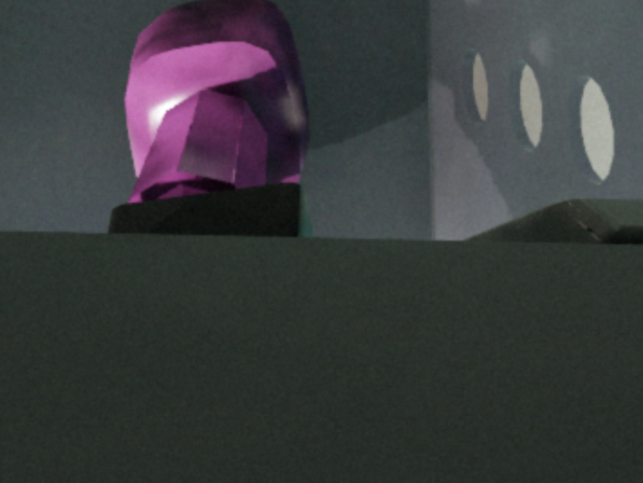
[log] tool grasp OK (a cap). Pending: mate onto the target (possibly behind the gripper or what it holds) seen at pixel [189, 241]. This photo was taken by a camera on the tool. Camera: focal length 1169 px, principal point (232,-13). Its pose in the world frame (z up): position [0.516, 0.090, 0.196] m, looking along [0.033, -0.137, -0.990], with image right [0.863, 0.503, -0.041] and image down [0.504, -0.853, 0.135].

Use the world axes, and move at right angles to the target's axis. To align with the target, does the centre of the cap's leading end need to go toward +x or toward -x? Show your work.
Move to the right ≈ -3.9 mm, along [0.94, 0.35, 0.00]
Move away from the viewer ≈ -2.2 mm, along [0.35, -0.94, 0.00]
x: -3.9 × 0.94 + -2.2 × 0.35 = -4.4 mm
Answer: -x
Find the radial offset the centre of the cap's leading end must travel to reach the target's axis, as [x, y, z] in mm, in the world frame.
[-4.4, 0.7, 0.0]
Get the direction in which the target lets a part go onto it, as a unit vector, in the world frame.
[0.00, 0.00, -1.00]
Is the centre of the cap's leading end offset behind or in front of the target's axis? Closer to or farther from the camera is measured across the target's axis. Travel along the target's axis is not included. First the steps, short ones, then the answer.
Leading end at (222,280), target at (189,241)
Gap along the axis ≈ 3.2 mm
Pushed straight on, it lands at (223,268)
Its miss has a component of 20.4 px away from the viewer
Scale that way ≈ 9.33 px/mm
Offset = 20.4 / 9.33 = 2.2 mm
Answer: Behind
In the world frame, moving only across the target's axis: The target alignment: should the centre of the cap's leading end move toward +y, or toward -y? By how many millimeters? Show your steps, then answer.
Move to the right ≈ -3.9 mm, along [0.94, 0.35, 0.00]
Move away from the viewer ≈ -2.2 mm, along [0.35, -0.94, 0.00]
y: -3.9 × 0.35 + -2.2 × -0.94 = 0.7 mm
Answer: 0.7 mm +y
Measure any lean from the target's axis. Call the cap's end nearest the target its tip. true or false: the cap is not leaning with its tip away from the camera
true
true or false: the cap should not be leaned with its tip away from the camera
false
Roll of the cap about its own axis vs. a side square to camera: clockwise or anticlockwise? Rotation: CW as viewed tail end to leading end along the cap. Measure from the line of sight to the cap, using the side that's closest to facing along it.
Anticlockwise
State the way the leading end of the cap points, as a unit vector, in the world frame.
[-0.08, 0.15, -0.99]
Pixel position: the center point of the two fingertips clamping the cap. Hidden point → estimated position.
(212,374)
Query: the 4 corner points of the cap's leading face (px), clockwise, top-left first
(107,206), (304,179), (333,352), (145,374)
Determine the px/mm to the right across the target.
9.7
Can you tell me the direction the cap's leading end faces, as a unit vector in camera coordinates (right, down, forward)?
[0.05, -0.30, 0.95]
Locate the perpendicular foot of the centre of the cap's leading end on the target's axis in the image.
(187,253)
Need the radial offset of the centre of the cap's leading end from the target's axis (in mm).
4.5
